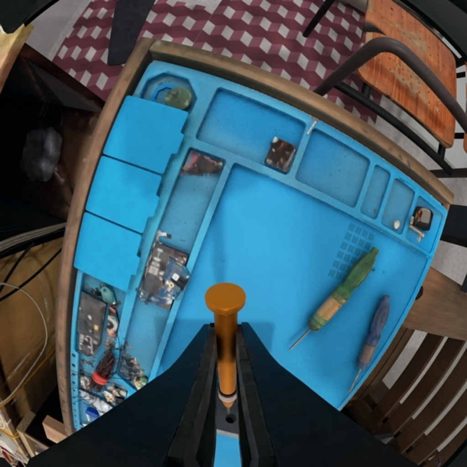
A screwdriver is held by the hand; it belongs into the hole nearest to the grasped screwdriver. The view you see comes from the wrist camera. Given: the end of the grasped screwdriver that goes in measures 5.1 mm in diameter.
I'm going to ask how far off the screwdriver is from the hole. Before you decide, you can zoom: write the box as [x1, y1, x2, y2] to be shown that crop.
[170, 367, 270, 467]
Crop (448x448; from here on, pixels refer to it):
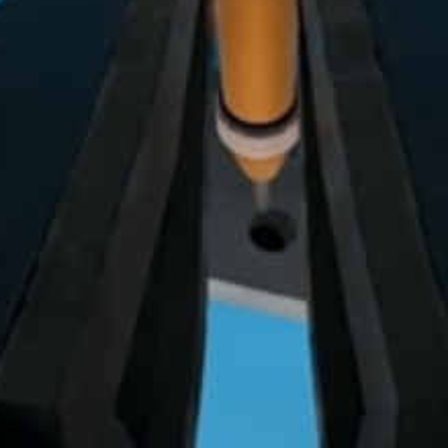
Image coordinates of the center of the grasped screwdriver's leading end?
(262, 209)
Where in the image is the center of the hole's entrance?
(273, 230)
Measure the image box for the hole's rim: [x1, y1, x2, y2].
[248, 208, 297, 252]
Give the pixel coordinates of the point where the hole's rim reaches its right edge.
(297, 230)
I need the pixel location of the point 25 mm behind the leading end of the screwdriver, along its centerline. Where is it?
(260, 149)
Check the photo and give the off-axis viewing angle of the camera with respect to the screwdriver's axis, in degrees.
19
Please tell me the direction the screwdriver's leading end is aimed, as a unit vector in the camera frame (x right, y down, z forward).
[0.00, 0.89, 0.46]
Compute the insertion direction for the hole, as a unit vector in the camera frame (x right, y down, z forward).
[-0.09, 0.79, 0.61]
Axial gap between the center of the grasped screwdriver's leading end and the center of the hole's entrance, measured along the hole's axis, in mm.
Can't tell exactly from nearly end-on: probably 0 to 11 mm. A side view would help.
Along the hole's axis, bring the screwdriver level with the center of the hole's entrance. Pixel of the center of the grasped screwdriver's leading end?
(260, 213)
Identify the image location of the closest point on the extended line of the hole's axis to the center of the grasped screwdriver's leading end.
(275, 226)
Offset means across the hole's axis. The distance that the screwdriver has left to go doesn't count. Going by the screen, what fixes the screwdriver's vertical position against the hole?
Bring it lower
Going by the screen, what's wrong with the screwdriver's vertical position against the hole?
It's high
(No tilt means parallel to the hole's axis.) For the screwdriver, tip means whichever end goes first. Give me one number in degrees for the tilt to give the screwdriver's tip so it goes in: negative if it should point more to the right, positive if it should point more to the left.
+5°
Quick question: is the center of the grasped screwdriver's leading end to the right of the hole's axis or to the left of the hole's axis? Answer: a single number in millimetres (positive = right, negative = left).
-1.9
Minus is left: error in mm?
-1.9 mm
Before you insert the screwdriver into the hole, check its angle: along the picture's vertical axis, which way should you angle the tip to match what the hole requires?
Up
